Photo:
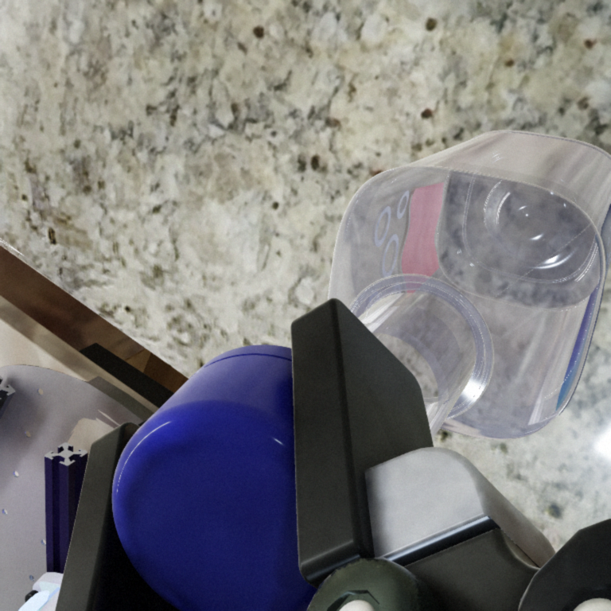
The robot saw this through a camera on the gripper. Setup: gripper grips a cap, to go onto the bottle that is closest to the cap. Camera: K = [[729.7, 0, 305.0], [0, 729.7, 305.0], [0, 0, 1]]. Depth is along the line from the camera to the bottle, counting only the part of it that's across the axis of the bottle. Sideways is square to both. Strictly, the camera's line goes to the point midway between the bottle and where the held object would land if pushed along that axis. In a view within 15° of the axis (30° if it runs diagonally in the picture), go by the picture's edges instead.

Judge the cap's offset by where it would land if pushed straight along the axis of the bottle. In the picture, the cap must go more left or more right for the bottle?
More right
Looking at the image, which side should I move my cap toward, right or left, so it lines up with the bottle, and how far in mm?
Right, 6.0 mm
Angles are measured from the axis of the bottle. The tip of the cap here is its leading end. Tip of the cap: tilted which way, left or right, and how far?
7.3° to the left
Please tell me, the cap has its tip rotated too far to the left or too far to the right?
Too far to the left.
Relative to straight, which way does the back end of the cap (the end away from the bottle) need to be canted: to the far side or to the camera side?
Far side
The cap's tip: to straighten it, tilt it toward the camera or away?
Toward, by 7.6°.
